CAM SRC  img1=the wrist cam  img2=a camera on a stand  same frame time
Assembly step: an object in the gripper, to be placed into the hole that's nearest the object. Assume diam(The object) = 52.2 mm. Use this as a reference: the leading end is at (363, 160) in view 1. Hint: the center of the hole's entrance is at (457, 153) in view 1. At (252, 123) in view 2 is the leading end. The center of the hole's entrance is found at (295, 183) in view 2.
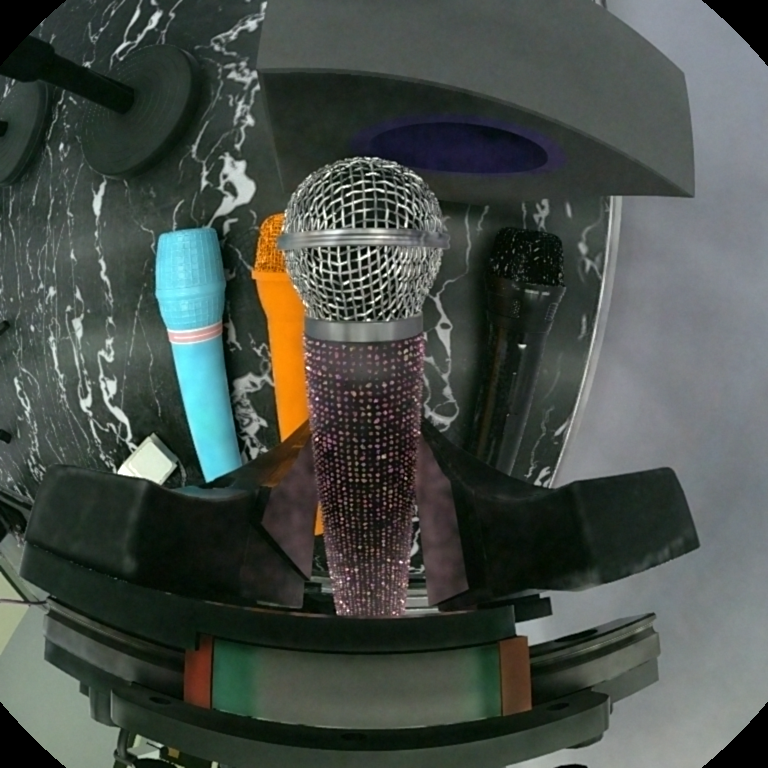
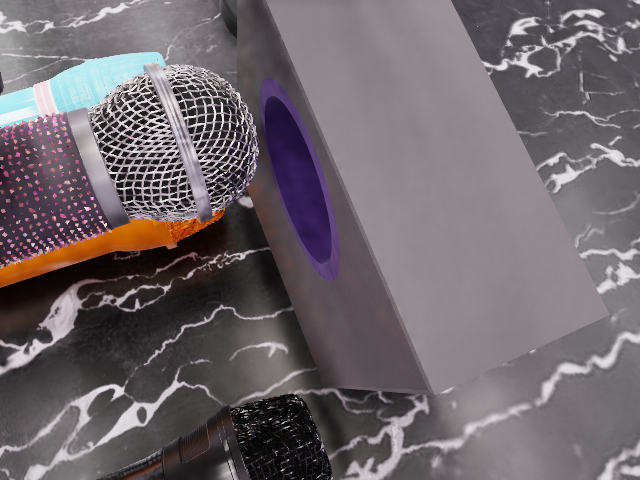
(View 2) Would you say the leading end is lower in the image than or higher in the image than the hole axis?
Higher

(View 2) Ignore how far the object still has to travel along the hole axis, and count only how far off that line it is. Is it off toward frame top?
Yes

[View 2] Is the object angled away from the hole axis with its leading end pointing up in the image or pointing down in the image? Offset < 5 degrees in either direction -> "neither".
neither

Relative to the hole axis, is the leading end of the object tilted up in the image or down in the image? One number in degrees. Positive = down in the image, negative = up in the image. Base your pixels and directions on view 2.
-1

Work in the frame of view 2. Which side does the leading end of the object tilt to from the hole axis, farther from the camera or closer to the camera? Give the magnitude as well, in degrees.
Farther, 1 degree

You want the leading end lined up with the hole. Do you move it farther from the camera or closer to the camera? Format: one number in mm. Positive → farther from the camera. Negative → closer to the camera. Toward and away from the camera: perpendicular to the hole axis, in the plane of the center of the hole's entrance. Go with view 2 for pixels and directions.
-18
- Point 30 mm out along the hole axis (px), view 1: (454, 246)
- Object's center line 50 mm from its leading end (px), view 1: (363, 317)
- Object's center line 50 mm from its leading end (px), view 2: (102, 168)
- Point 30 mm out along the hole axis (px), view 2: (203, 213)
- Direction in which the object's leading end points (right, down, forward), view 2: [0.90, -0.34, 0.26]
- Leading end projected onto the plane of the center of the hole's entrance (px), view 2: (263, 120)
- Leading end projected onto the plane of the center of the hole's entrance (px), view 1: (363, 148)
